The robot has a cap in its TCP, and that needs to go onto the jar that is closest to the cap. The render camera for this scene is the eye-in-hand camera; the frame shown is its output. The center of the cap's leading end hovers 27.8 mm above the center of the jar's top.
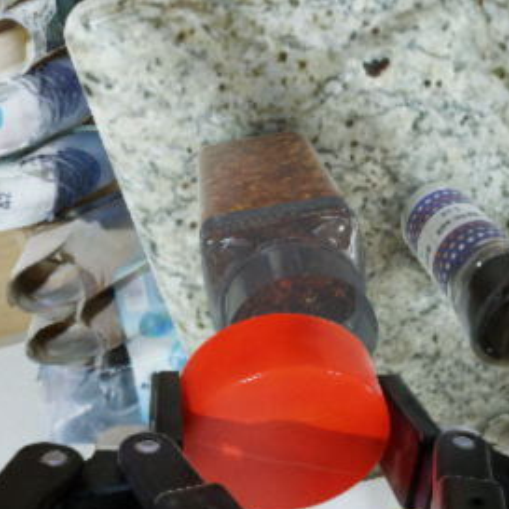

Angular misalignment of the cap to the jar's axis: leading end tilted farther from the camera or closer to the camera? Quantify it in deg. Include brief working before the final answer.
If it were straight, the cap would be seen about 40° from end-on
It's seen about 44° from end-on
Its rear end leans 44 - 40 = 4° farther from the camera, so its leading end points closer to the camera
Answer: 4 degrees closer
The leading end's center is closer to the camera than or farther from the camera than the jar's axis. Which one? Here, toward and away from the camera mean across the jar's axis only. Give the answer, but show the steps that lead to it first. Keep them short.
Leading end at (276, 393), jar at (302, 343)
Gap along the axis ≈ 27.8 mm
Pushed straight on, it lands at (265, 337)
Its miss has a component of 14.7 px closer to the camera
Scale that way ≈ 2.56 px/mm
Offset = 14.7 / 2.56 = 5.7 mm
Answer: Closer
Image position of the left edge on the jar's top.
(225, 361)
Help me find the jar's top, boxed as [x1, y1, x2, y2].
[224, 274, 377, 403]
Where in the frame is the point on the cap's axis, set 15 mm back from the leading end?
(283, 432)
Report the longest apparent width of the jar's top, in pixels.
157
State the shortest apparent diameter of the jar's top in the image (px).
125
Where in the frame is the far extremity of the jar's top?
(314, 401)
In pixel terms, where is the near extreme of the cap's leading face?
(255, 314)
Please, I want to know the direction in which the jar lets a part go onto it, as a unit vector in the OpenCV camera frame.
[-0.02, -0.51, 0.86]
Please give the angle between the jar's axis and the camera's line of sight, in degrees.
36
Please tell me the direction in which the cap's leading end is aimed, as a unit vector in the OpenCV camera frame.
[-0.03, -0.56, 0.83]
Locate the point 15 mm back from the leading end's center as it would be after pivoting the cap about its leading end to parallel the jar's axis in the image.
(282, 429)
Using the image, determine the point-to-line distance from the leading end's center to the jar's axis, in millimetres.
12.4
